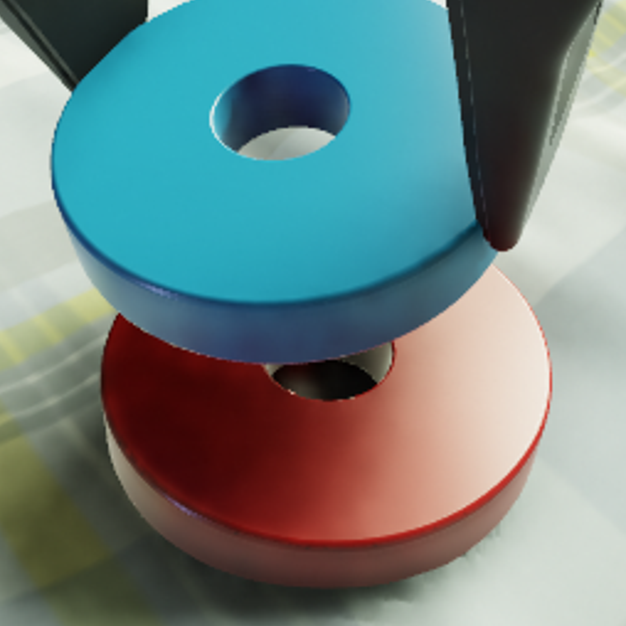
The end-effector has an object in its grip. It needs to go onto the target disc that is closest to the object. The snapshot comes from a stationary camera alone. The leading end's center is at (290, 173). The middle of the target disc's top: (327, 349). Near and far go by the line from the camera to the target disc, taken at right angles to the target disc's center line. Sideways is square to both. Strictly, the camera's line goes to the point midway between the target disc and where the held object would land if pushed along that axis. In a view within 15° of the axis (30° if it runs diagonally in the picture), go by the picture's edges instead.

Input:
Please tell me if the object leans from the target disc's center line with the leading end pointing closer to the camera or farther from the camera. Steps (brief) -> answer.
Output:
If it were straight, the object would be seen about 55° from end-on
It's seen about 46° from end-on
Its rear end leans 55 - 46 = 9° closer to the camera, so its leading end points farther from the camera
Answer: farther

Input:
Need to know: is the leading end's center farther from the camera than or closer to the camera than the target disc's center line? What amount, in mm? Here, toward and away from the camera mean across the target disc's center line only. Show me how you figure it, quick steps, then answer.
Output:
Leading end at (290, 173), target disc at (327, 349)
Gap along the axis ≈ 12.5 mm
Pushed straight on, it lands at (292, 272)
Its miss has a component of 76.5 px farther from the camera
Scale that way ≈ 6.83 px/mm
Offset = 76.5 / 6.83 = 11.2 mm
Answer: farther, 11.2 mm

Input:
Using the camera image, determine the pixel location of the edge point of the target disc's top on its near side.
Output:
(318, 550)

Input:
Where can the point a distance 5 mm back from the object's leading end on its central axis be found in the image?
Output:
(284, 135)

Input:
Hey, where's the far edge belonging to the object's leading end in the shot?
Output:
(285, 34)

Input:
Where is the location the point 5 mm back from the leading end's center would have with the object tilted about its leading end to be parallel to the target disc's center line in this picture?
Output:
(289, 129)

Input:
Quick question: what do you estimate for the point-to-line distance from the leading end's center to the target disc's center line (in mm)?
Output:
11.8 mm
